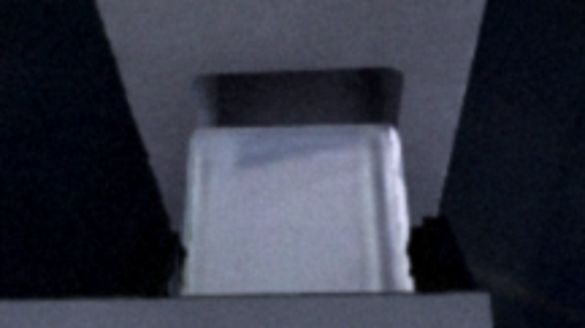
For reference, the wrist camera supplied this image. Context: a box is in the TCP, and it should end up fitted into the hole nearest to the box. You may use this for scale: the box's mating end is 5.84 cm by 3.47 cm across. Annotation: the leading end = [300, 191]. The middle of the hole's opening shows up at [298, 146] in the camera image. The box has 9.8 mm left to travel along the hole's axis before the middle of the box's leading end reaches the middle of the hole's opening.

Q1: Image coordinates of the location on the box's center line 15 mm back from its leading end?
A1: [302, 271]

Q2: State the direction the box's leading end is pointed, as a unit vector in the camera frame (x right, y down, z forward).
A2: [0.02, -0.75, 0.66]

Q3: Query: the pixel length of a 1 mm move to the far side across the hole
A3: 2.2

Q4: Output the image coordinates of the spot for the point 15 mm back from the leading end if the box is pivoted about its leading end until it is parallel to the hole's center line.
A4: [303, 273]

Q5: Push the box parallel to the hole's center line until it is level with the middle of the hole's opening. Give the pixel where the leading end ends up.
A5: [298, 141]

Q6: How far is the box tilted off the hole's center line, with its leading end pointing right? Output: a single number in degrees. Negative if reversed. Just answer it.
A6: 0.5

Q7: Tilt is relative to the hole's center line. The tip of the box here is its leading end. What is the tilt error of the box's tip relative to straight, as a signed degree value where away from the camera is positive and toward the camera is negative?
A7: +3.3°

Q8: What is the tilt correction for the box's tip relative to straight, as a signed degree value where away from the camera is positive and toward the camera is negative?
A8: -3.3°

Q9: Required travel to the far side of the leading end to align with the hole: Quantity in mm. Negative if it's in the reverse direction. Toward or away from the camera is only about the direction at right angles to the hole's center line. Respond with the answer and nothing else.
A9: 2

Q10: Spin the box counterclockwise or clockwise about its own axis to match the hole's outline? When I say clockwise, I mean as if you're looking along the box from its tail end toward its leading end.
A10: Clockwise

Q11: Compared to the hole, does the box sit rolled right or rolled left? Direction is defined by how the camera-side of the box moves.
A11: Left

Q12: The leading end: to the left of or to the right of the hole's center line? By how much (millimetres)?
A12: 0 mm
